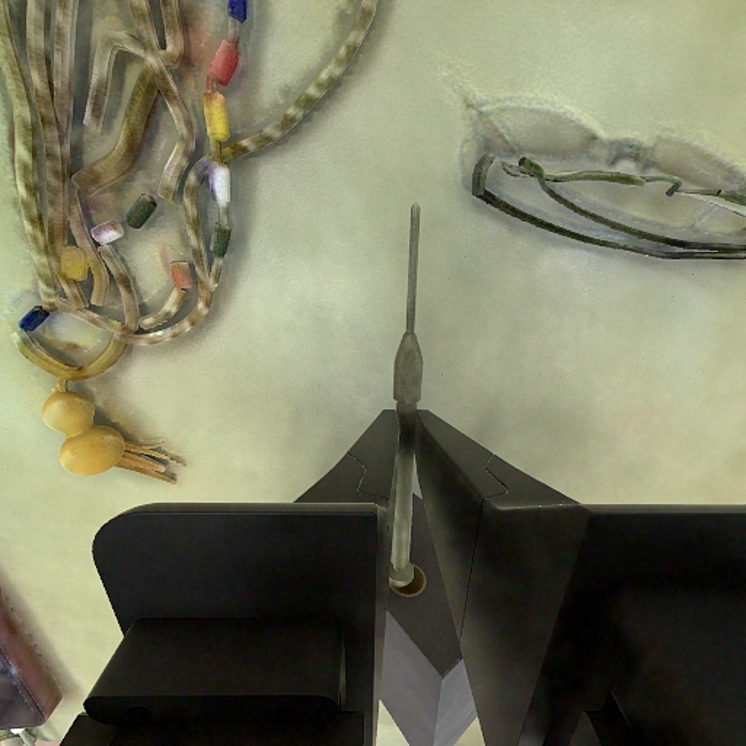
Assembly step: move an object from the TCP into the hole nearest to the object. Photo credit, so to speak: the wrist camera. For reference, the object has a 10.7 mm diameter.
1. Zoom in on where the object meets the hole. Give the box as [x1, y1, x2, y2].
[330, 510, 490, 670]
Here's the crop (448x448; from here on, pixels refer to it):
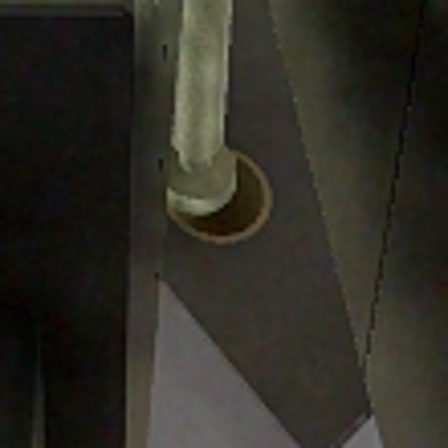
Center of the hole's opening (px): (216, 191)
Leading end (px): (194, 186)
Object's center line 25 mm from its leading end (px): (201, 31)
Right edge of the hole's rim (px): (264, 198)
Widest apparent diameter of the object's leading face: 80 px
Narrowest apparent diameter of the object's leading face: 69 px
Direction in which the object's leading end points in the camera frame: [-0.01, 0.95, 0.32]
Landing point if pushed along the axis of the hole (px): (193, 199)
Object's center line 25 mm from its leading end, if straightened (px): (203, 31)
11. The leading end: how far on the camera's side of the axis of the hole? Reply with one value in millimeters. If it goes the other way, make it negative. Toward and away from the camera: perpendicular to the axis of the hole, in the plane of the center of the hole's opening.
1.6
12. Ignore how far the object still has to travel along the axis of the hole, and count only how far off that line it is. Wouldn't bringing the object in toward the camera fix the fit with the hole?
No
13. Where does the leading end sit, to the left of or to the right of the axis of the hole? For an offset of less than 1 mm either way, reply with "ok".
Left
